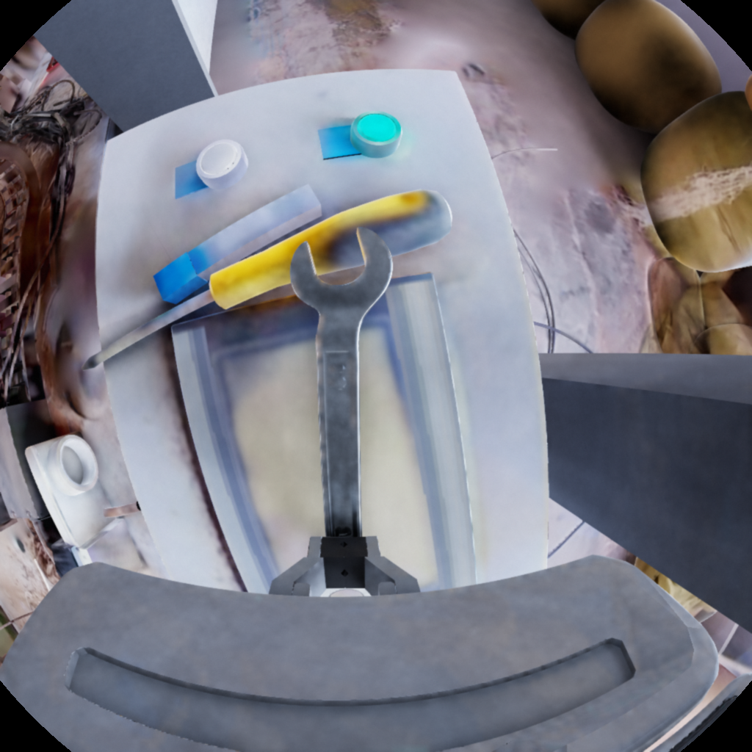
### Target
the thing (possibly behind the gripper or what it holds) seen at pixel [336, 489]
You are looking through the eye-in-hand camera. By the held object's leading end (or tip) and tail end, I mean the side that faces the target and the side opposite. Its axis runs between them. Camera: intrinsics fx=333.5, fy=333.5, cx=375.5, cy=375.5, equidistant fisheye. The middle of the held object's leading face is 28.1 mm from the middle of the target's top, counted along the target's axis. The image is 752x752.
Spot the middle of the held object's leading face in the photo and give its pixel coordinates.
x=343, y=454
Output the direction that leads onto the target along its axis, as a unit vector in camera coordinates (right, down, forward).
[-0.10, -0.06, 0.99]
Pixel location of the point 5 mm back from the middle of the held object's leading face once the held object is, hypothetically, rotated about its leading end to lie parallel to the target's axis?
x=343, y=457
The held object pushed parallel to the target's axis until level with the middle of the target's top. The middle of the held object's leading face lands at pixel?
x=342, y=437
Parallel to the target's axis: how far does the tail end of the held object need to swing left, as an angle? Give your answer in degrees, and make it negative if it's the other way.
-1
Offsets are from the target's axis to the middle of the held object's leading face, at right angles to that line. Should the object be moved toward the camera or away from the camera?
away from the camera
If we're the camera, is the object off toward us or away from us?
toward us
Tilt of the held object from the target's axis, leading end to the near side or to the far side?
Near side
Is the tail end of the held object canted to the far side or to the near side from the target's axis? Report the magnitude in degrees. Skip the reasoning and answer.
Far side, 4 deg
